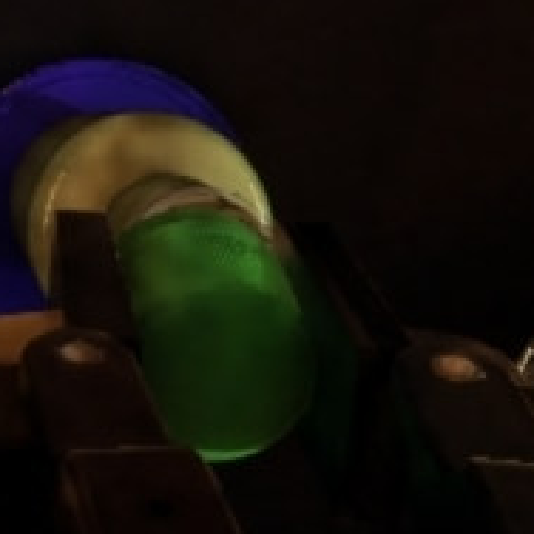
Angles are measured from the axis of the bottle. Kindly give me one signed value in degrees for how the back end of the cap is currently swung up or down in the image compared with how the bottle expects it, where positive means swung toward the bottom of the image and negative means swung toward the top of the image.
+21.7°

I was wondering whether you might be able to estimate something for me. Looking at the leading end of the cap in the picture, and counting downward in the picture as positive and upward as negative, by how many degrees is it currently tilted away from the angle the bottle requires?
-21.7°

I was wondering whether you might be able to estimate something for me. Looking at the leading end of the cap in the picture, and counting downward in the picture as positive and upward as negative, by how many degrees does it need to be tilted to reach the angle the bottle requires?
+21.7°

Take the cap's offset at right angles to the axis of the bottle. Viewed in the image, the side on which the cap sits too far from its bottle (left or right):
Left
